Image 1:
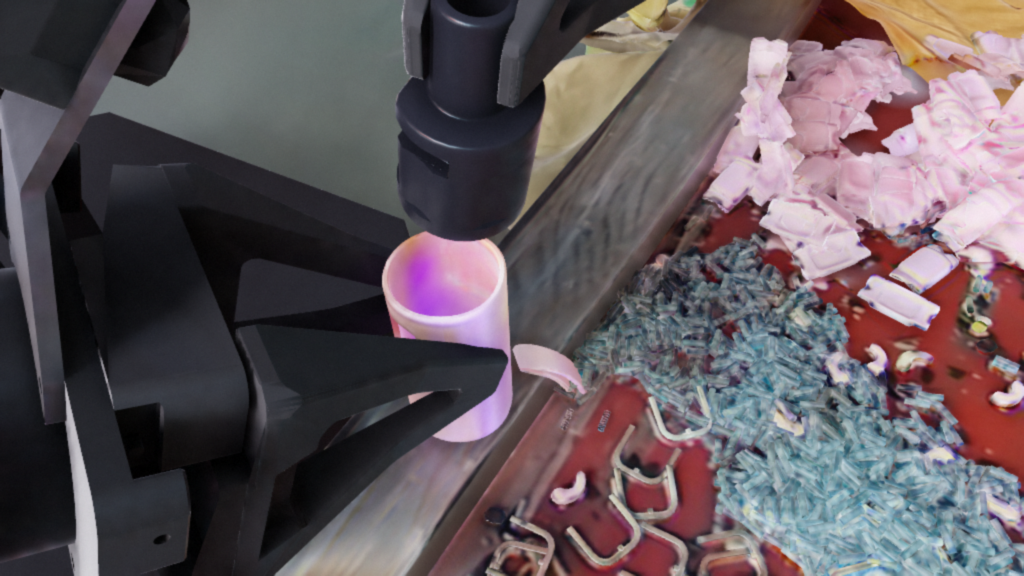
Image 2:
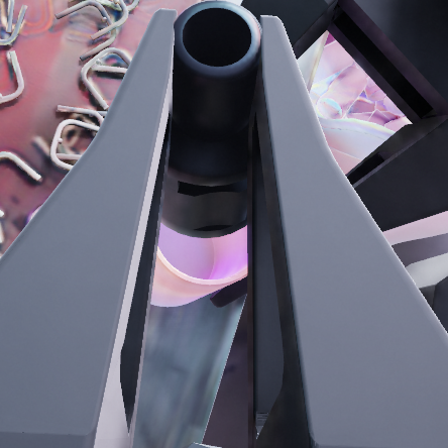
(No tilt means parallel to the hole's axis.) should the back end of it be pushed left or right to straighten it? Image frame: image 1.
left
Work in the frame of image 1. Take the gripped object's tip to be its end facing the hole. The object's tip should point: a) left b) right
b
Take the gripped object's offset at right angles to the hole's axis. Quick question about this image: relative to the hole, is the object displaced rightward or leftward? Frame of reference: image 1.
It's displaced rightward.
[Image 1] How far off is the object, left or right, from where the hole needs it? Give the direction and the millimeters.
6.4 mm right
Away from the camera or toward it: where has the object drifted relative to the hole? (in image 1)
Toward it
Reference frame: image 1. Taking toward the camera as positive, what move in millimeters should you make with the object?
-6.1 mm
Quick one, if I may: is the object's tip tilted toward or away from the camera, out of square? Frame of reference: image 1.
Away
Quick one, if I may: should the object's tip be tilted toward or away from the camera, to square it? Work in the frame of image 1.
Toward
